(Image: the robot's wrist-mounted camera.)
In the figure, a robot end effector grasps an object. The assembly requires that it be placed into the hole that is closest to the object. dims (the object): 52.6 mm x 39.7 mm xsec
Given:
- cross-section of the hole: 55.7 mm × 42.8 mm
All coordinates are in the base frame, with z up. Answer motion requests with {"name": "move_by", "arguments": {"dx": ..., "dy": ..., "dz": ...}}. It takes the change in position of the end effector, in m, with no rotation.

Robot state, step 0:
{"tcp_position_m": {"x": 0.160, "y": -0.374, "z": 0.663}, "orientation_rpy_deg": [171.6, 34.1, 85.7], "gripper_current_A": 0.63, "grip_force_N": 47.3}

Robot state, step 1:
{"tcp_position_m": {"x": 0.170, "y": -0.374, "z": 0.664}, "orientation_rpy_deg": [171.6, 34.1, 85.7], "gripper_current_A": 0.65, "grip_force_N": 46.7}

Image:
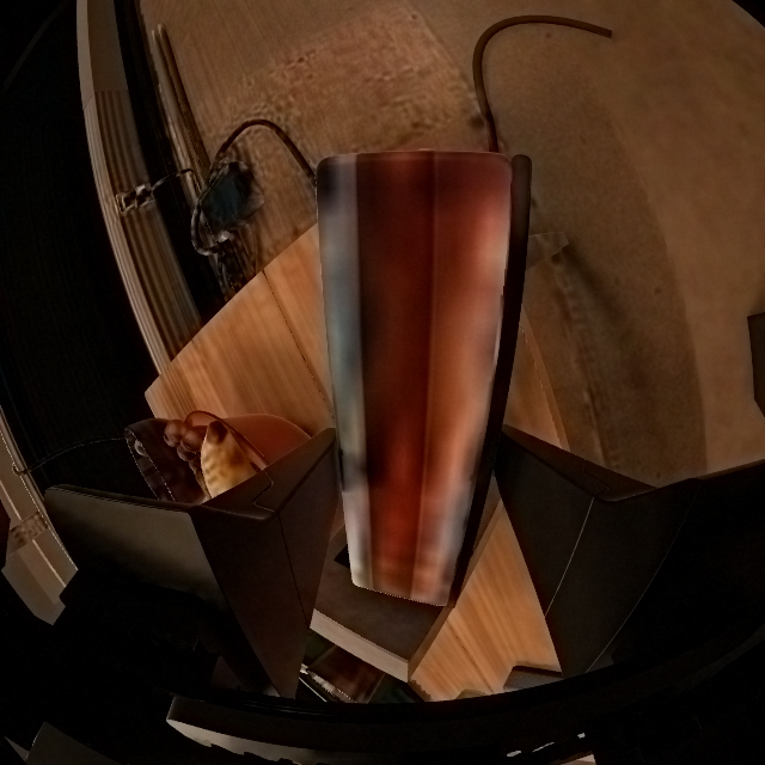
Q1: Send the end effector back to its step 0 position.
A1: {"name": "move_by", "arguments": {"dx": -0.010, "dy": 0.000, "dz": -0.001}}

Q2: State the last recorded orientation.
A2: [171.6, 34.1, 85.7]

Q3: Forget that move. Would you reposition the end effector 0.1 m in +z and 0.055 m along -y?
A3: {"name": "move_by", "arguments": {"dx": 0.000, "dy": -0.055, "dz": 0.100}}
